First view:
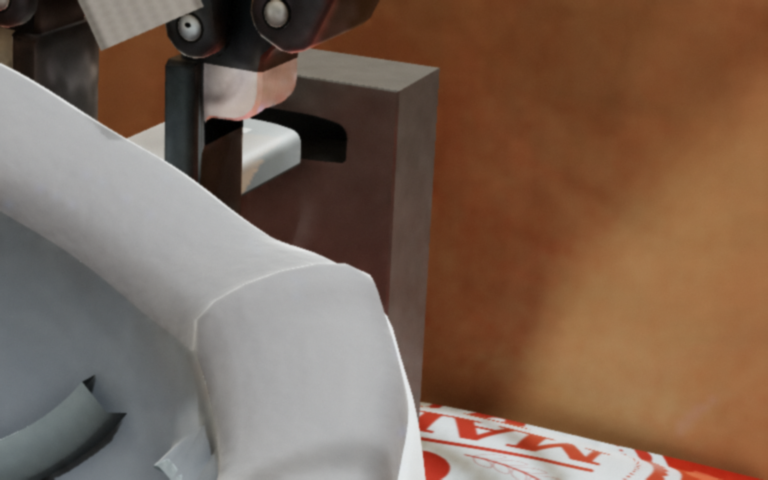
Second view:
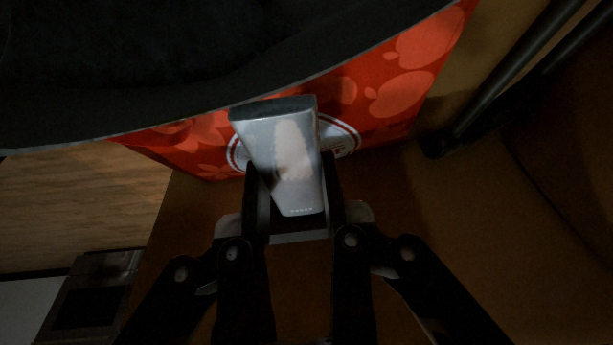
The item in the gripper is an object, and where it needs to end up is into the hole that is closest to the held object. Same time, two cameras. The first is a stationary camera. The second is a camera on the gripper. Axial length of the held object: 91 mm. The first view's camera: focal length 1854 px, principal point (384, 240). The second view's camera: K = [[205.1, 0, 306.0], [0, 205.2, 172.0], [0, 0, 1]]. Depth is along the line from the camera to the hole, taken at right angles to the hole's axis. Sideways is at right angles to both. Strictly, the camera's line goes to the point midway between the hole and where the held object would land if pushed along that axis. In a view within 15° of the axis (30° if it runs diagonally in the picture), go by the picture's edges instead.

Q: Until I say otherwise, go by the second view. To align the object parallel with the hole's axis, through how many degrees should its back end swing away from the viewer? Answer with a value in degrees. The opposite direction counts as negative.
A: 1
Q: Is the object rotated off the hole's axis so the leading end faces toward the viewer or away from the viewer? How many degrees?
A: Away, 1 degree
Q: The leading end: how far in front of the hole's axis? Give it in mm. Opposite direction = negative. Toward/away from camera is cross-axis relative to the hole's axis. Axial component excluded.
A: 2.2
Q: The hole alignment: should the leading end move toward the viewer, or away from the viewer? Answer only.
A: Away
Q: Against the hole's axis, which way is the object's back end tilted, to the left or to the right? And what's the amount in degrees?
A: Right, 1 degree
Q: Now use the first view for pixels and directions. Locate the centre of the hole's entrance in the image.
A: (283, 133)
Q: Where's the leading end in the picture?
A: (240, 137)
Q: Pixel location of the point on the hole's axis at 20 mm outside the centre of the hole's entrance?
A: (243, 155)
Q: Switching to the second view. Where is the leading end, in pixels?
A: (302, 208)
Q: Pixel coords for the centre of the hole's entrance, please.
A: (296, 214)
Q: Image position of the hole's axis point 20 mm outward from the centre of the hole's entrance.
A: (292, 203)
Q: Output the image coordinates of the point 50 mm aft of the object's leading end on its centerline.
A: (291, 171)
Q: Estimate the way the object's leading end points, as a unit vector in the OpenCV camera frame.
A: [0.10, 0.53, 0.84]
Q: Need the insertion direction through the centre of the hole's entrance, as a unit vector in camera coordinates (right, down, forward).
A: [0.11, 0.53, 0.84]
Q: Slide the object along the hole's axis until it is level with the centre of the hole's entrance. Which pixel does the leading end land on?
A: (304, 213)
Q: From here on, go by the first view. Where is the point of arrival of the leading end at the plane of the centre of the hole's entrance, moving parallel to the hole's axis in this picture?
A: (261, 126)
